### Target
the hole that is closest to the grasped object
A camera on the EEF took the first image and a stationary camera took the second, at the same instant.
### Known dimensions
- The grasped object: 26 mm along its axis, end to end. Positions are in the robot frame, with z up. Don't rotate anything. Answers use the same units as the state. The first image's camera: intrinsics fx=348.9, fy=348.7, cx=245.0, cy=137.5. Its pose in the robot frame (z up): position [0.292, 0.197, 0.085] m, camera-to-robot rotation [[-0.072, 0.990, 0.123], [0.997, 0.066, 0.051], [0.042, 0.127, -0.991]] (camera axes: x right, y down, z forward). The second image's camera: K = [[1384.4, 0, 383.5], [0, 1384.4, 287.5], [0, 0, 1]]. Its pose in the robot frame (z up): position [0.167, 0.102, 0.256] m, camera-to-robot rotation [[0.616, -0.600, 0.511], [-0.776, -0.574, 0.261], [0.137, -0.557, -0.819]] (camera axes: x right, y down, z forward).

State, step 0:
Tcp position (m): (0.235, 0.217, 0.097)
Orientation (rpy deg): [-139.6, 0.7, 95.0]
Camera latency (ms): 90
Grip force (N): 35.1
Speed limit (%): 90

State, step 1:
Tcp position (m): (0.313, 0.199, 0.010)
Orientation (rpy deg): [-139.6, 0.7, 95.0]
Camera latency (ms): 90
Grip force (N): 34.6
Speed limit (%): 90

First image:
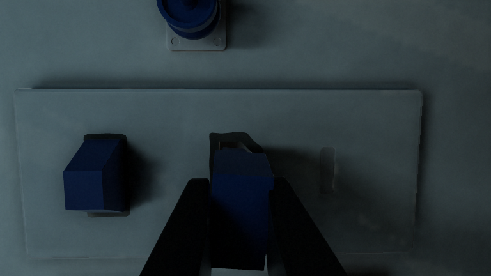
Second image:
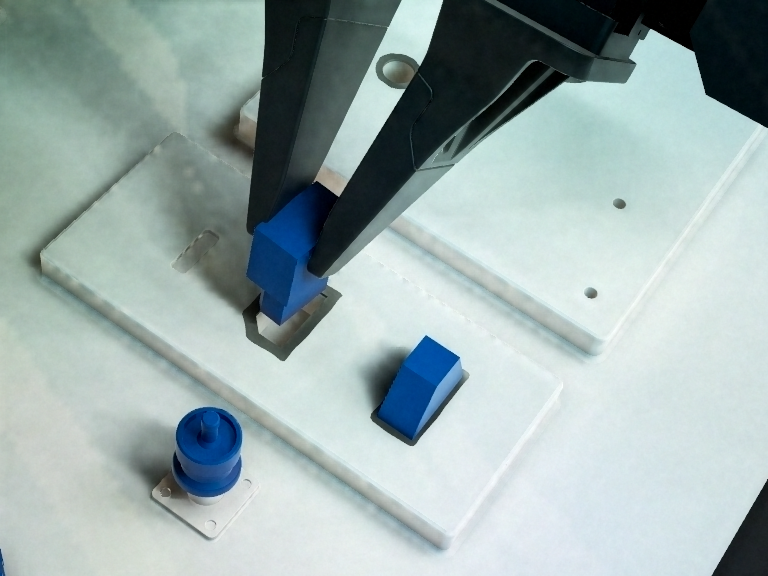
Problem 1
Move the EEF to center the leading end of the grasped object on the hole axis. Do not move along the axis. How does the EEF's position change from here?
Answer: (0.000, 0.000, 0.000)
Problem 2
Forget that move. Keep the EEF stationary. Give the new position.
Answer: (0.313, 0.199, 0.010)
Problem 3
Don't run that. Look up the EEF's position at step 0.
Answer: (0.235, 0.217, 0.097)
